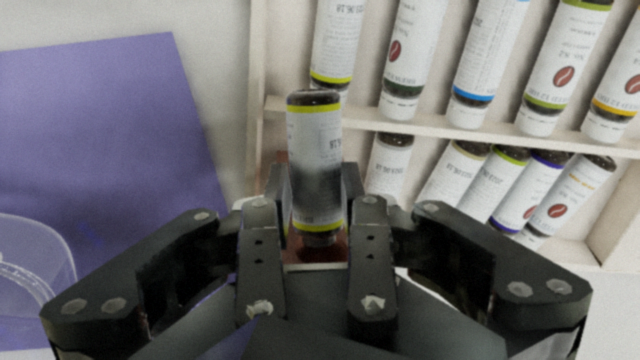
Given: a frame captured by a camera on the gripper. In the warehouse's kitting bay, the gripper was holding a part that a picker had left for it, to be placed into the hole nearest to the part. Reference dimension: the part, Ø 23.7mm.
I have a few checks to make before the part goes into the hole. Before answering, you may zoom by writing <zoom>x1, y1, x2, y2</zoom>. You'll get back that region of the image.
<zoom>190, 10, 510, 330</zoom>
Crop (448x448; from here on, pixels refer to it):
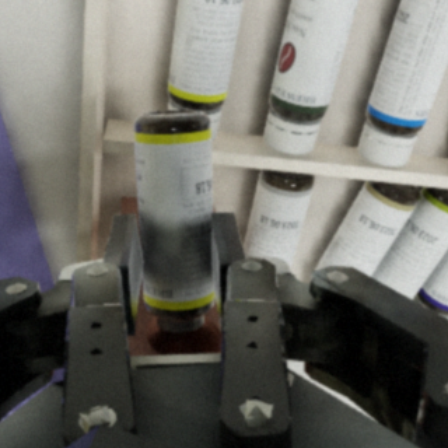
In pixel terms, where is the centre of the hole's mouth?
(184, 335)
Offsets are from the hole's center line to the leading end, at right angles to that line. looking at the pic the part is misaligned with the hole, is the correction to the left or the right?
to the right
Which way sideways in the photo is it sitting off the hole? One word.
left
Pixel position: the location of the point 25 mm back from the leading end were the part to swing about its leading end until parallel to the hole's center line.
(191, 262)
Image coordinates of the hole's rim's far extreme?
(189, 311)
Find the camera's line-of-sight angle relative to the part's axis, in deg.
65 deg
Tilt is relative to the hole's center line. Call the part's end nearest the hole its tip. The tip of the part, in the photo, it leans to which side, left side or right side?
right
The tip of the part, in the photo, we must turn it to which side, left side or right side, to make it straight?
left
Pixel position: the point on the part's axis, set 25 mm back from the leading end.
(177, 251)
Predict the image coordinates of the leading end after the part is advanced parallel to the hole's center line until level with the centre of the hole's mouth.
(178, 335)
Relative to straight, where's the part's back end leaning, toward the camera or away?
It's leaning away from the camera.
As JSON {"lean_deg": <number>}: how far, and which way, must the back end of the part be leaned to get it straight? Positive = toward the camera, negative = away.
{"lean_deg": 15}
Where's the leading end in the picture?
(180, 321)
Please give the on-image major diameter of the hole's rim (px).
77 px
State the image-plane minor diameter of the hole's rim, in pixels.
52 px
